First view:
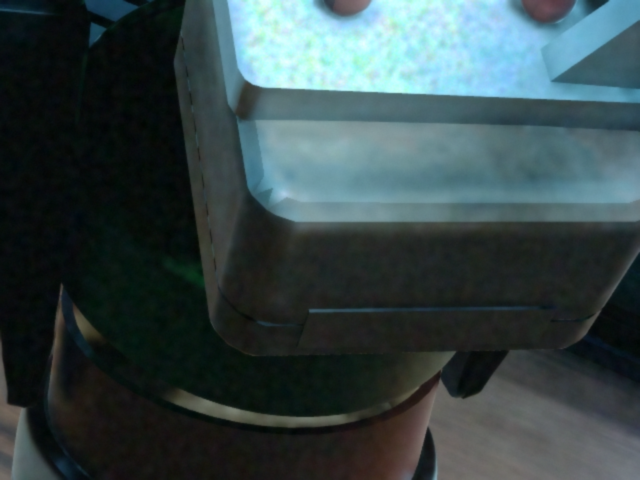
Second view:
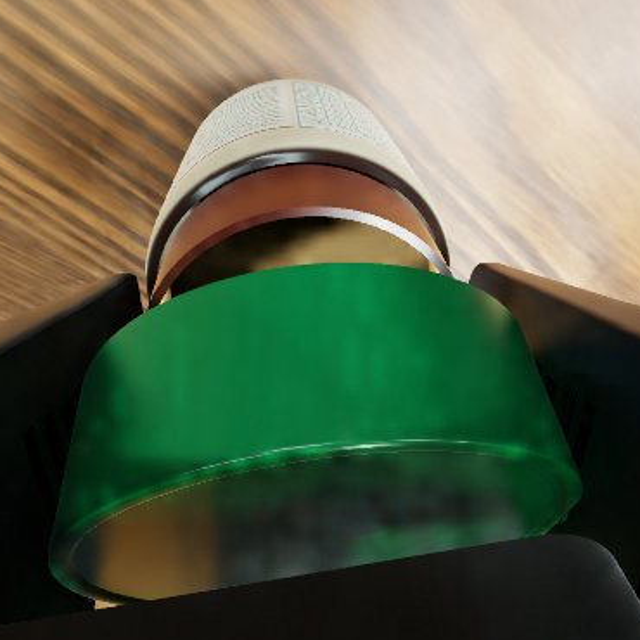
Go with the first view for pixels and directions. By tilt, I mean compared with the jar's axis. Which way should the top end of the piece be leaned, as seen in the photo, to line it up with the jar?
Left
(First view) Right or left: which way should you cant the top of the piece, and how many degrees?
Left, 6 degrees
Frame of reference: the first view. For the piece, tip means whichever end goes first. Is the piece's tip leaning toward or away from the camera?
It's leaning away from the camera.
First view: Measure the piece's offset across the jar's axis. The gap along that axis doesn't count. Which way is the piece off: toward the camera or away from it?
Away from the camera, 2.3 mm.
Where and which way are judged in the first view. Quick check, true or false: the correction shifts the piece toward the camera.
True
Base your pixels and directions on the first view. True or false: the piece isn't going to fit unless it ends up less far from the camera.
True
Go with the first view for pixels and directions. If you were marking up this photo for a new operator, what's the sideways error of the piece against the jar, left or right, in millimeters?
Left, 0.9 mm
